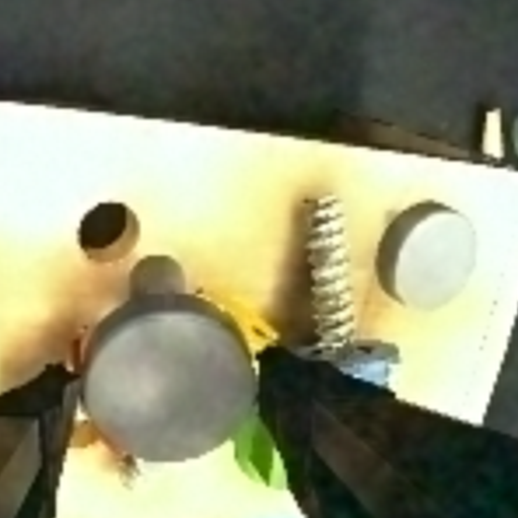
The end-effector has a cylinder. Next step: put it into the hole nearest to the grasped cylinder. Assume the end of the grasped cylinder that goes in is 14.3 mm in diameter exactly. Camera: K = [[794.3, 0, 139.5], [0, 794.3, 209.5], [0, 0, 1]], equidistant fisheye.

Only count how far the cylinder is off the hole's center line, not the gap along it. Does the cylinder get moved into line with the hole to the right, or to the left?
left
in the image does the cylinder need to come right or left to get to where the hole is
left
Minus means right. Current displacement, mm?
-9.0 mm
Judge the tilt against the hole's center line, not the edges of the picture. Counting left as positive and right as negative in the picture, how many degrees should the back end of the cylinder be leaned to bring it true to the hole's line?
-16°
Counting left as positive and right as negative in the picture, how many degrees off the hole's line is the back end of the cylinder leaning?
16°
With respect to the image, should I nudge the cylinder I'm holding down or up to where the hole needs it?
up
